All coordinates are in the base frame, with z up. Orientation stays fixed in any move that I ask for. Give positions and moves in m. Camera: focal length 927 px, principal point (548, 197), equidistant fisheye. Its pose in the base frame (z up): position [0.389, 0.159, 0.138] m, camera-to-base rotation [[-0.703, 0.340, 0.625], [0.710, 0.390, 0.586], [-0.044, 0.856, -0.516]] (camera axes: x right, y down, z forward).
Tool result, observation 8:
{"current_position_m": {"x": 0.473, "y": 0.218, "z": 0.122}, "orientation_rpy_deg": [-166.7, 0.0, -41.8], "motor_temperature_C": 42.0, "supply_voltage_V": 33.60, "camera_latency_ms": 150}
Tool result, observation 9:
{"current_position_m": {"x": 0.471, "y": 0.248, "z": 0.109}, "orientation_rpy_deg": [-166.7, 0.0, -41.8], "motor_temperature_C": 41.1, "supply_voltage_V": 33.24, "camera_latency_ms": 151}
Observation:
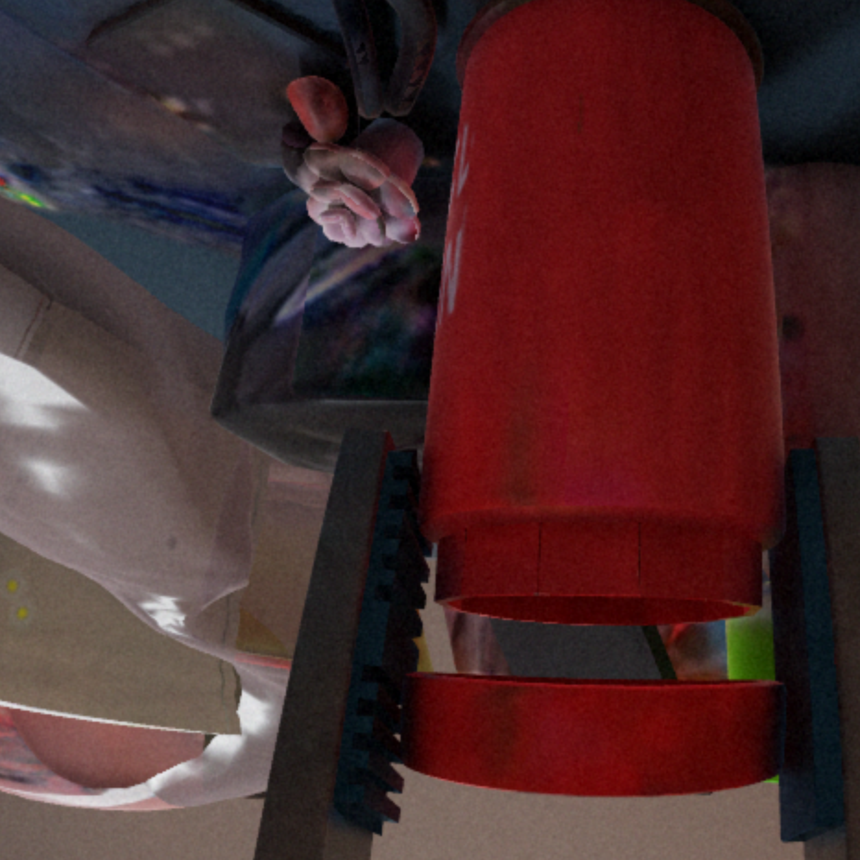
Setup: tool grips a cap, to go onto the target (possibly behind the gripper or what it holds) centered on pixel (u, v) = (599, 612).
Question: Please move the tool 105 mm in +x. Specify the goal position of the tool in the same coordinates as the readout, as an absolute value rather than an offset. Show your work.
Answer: Now at {"x": 0.471, "y": 0.248, "z": 0.109}
Move by {"x": 0.105, "y": 0.000, "z": 0.000}
x: 0.471 + 0.105 = 0.576
y: 0.248 + 0.000 = 0.248
z: 0.109 + 0.000 = 0.109
Final answer: {"x": 0.576, "y": 0.248, "z": 0.109}

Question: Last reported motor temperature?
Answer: 41.1 C

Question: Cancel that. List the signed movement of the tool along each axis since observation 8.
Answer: {"x": -0.002, "y": 0.030, "z": -0.013}
